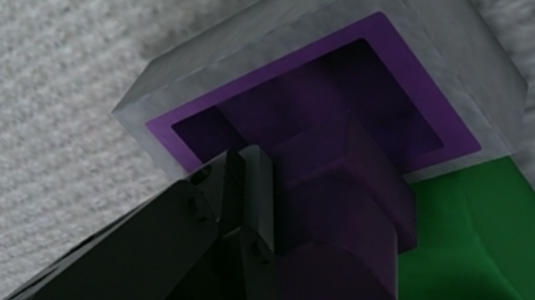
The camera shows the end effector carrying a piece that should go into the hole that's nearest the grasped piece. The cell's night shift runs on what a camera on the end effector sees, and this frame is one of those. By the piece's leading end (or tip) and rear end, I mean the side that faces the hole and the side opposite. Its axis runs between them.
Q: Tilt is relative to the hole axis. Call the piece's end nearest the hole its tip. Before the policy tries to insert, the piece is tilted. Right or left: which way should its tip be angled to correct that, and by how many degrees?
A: Right, 9.9 degrees
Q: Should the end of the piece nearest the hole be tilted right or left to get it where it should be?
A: right
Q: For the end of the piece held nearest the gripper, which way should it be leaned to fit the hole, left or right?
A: left
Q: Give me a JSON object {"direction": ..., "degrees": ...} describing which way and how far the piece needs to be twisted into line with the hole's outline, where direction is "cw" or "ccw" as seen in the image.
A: {"direction": "ccw", "degrees": 1.6}
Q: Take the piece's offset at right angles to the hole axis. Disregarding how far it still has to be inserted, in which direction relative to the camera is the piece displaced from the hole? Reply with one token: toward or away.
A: away
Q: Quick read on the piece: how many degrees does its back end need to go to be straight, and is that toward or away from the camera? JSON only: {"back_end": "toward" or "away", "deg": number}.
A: {"back_end": "away", "deg": 9.8}
